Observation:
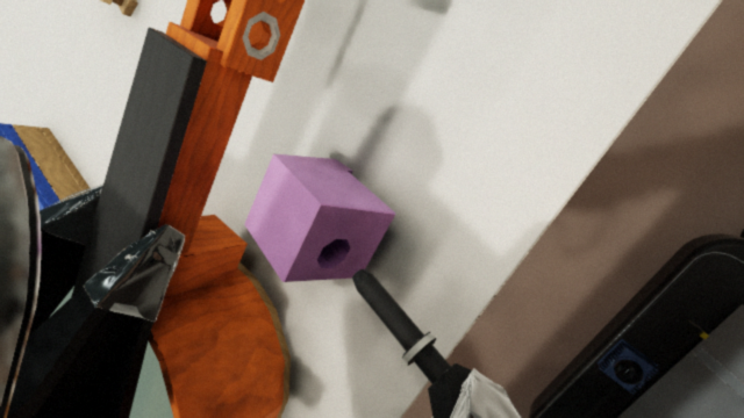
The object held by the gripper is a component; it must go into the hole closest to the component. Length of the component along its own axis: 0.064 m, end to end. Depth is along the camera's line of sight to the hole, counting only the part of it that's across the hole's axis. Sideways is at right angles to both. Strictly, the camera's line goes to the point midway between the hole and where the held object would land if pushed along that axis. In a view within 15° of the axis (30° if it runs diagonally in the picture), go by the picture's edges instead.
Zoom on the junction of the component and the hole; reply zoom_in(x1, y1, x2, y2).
zoom_in(310, 180, 470, 340)
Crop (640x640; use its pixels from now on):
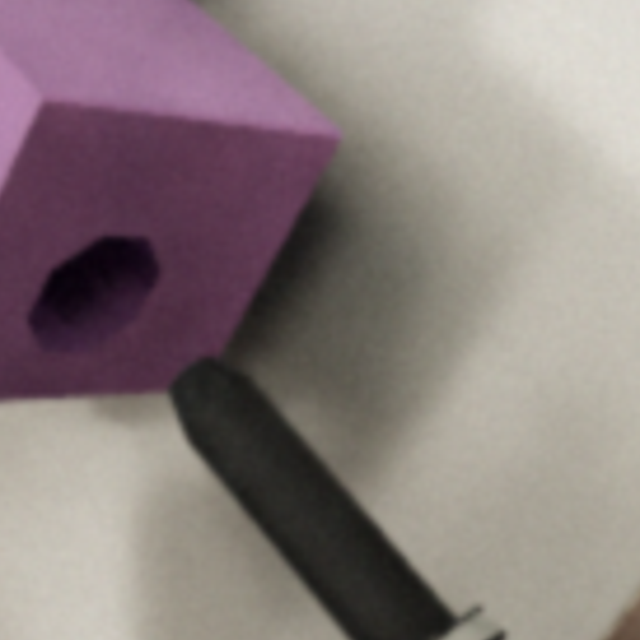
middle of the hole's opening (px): [95, 295]
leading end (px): [189, 374]
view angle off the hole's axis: 53 deg
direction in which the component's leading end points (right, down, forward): [-0.62, -0.66, 0.43]
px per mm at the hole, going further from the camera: 6.9
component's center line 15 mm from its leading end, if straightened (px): [298, 499]
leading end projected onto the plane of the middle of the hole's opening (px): [117, 292]

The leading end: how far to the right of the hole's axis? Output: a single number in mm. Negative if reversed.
+1.6

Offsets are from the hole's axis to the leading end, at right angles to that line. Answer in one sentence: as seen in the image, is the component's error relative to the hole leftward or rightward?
Its error is rightward.

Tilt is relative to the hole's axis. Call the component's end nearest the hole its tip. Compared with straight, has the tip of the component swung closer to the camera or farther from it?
closer
